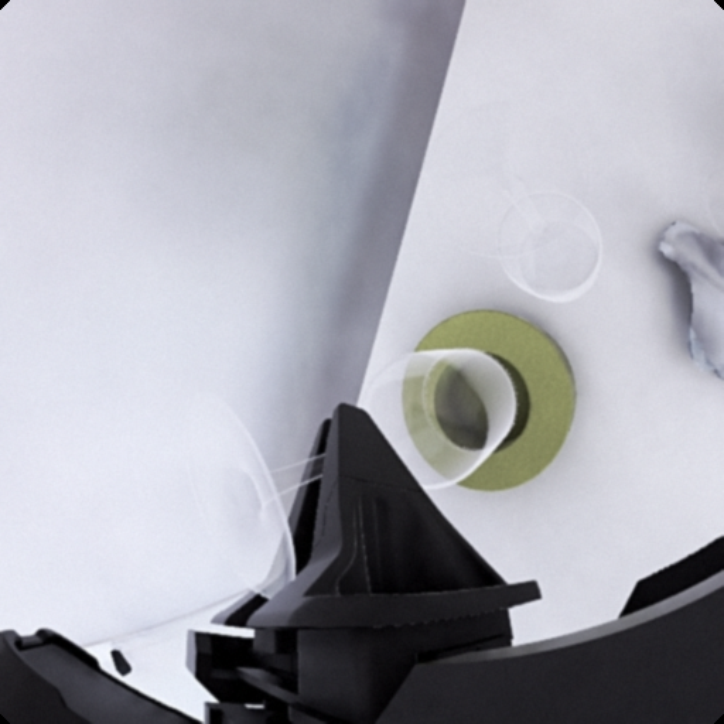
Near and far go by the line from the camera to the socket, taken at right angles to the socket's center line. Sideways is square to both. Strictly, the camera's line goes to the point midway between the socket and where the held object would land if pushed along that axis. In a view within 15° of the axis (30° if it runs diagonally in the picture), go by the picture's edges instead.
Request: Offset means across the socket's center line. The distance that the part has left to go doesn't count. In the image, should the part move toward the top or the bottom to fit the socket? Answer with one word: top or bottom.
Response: bottom
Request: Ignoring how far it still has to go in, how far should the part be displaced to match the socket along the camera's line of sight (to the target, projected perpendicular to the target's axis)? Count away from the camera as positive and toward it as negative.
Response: +7.2 mm
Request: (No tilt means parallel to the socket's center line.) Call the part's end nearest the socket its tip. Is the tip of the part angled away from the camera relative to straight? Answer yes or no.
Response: no
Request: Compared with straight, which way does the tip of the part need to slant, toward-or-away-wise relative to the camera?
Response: Away from the camera
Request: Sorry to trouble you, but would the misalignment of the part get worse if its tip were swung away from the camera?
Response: No
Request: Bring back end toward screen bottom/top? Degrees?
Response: Toward screen top, 2°
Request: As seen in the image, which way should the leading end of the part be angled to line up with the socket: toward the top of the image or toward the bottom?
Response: bottom
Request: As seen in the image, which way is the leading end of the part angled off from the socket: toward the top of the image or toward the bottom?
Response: top
